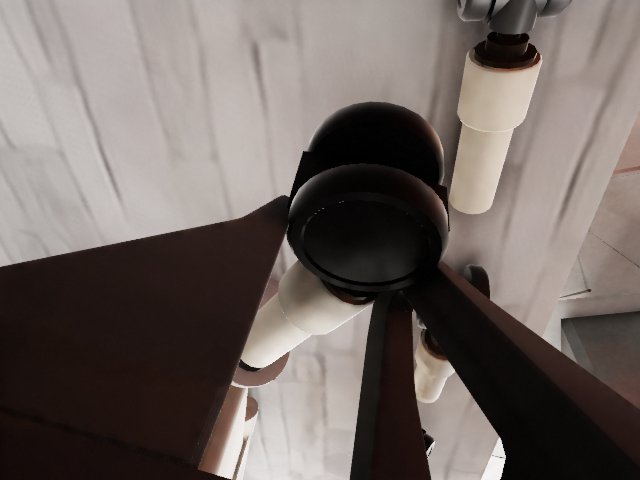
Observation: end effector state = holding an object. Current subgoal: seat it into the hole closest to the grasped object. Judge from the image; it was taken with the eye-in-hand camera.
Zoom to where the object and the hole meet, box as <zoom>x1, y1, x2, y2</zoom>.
<zoom>220, 250, 400, 430</zoom>
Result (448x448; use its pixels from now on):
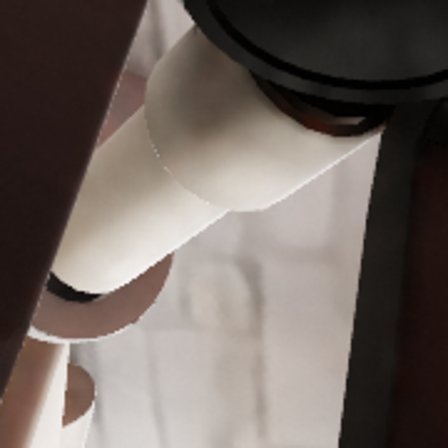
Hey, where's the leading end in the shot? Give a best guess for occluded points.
(91, 235)
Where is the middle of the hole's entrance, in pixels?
(84, 243)
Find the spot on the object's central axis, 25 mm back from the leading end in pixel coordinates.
(175, 166)
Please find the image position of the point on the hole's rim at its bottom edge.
(81, 303)
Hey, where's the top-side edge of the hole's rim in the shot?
(87, 185)
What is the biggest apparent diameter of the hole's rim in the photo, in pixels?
118
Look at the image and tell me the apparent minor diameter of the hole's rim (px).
112
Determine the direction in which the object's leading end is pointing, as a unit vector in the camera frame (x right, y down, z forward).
[-0.50, 0.51, 0.70]
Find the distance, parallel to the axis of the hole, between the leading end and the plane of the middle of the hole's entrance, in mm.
Can't tell exactly when looking along the axis: about 5 to 21 mm. A look from the side would settle it.
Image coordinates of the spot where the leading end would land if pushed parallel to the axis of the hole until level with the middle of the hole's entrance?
(82, 243)
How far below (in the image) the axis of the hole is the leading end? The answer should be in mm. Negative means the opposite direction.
0.1
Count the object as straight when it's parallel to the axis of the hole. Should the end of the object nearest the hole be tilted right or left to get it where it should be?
right
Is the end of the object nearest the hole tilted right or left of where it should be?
left
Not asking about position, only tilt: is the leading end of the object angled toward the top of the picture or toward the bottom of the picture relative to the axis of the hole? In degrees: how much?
14° down
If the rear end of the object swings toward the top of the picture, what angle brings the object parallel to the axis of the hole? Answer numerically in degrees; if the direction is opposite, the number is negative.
-14
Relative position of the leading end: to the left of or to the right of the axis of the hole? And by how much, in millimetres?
0.3 mm left
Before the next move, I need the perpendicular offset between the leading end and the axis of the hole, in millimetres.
0.3
